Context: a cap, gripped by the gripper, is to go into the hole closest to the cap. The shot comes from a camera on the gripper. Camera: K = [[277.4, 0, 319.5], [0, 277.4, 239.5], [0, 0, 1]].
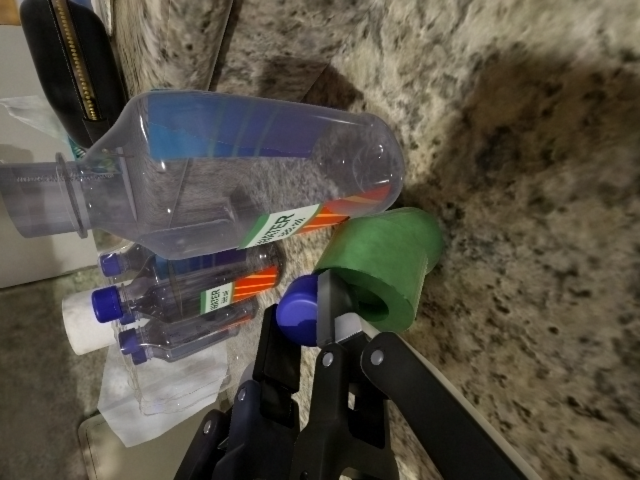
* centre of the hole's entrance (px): [357, 303]
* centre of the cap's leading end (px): [315, 300]
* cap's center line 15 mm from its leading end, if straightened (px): [302, 326]
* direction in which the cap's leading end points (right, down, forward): [0.23, -0.36, 0.91]
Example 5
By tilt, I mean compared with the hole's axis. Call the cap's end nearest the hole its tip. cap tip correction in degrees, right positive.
4
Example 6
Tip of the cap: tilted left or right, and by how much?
Left by 4°
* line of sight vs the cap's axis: 36°
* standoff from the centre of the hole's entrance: 9.5 mm
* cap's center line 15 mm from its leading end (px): [307, 318]
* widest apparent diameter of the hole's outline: 64 px
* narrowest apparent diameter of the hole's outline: 31 px
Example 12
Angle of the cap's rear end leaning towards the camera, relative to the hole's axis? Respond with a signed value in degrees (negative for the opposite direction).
28
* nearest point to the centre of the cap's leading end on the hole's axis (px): [351, 319]
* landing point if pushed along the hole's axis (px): [322, 286]
